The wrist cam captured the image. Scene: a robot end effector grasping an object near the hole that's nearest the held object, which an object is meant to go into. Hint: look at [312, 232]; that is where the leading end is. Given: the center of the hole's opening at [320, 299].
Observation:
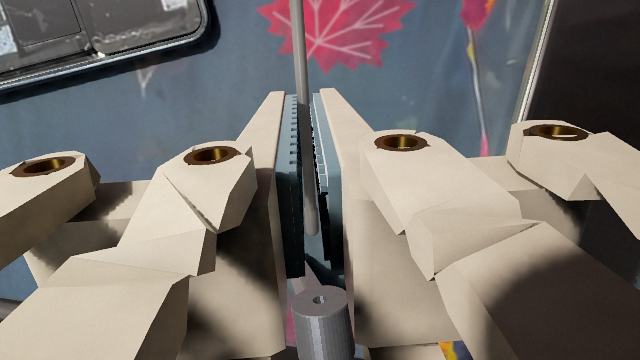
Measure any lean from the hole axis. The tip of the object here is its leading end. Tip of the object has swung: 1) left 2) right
1
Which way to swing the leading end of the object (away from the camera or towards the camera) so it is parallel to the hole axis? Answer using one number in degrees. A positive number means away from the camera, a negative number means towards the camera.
-15
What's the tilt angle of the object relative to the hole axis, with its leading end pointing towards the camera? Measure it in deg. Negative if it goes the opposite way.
-15
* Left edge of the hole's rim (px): [312, 300]
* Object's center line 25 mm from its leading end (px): [307, 162]
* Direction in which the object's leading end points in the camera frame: [0.05, 0.89, 0.45]
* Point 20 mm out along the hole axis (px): [312, 243]
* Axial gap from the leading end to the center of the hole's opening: 2.37 cm
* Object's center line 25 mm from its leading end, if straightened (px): [302, 156]
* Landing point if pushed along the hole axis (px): [321, 299]
